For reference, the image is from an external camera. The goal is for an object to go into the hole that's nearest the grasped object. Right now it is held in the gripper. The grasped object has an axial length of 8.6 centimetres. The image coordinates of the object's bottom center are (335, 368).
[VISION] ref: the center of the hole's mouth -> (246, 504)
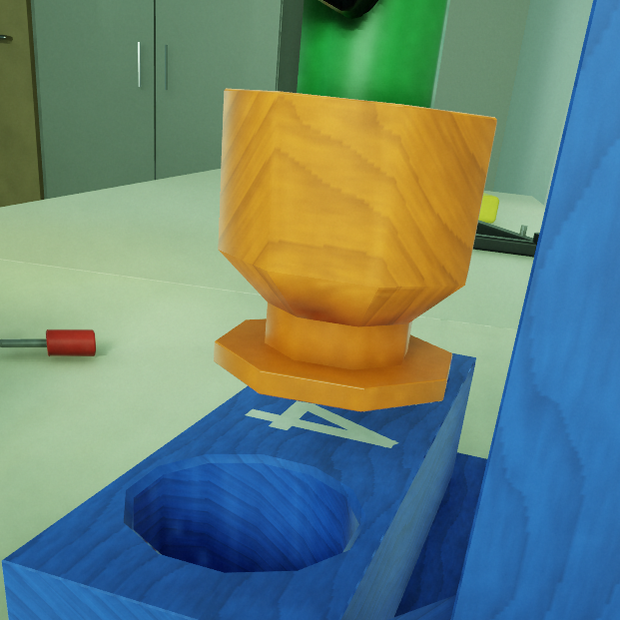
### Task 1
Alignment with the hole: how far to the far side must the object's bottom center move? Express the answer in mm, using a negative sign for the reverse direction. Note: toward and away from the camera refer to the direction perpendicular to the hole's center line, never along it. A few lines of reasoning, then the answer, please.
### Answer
Bottom at (335, 368), hole at (246, 504)
Gap along the axis ≈ 30.0 mm
Pushed straight in, it lands at (318, 513)
Its miss has a component of 2.3 px to the near side
Scale that way ≈ 2.45 px/mm
Offset = 2.3 / 2.45 = 0.9 mm
=> 0.9
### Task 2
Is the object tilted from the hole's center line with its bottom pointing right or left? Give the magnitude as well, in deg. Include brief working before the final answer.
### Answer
Bottom at (335, 368)
50 mm back along its center line: (373, 44)
If it were straight, that would be at (372, 43)
The difference has a component of 0.9 px right
At about 6.74 px/mm, that's 0.9 / 6.74 = 0.1 mm
Its top leans asin(0.1 / 50) = 0° that way
=> 0 deg
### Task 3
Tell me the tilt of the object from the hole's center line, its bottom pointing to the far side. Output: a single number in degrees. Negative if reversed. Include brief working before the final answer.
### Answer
Bottom at (335, 368)
50 mm back along its center line: (373, 44)
If it were straight, that would be at (372, 43)
The difference has a component of 0.3 px to the far side
At about 0.75 px/mm, that's 0.3 / 0.75 = 0.4 mm
Its top leans asin(0.4 / 50) = 0° that way
=> 0
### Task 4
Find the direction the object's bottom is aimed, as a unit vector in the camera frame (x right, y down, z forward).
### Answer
[-0.10, 0.89, 0.45]
